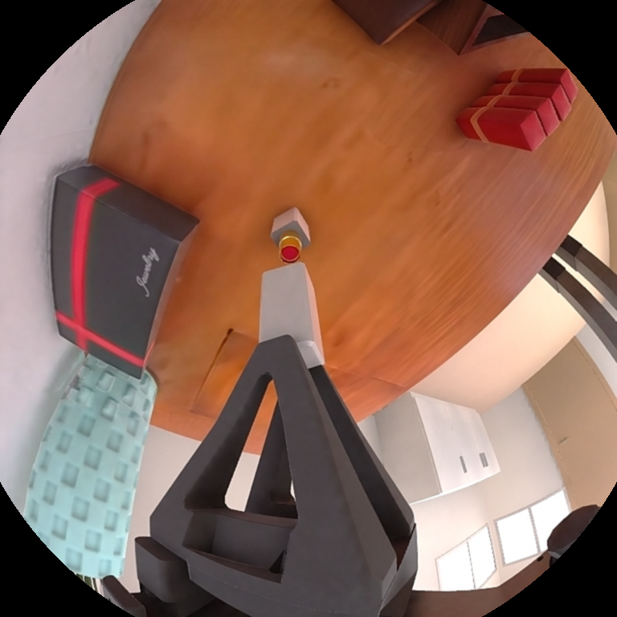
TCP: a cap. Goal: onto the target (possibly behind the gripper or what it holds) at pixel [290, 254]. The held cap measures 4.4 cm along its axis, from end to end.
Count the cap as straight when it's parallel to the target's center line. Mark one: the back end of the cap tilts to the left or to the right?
right
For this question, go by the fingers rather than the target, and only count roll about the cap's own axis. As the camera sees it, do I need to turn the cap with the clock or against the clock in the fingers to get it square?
against
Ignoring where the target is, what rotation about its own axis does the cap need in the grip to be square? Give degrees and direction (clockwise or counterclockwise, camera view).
13° counterclockwise
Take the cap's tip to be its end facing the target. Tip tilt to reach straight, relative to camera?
11° away from the camera.
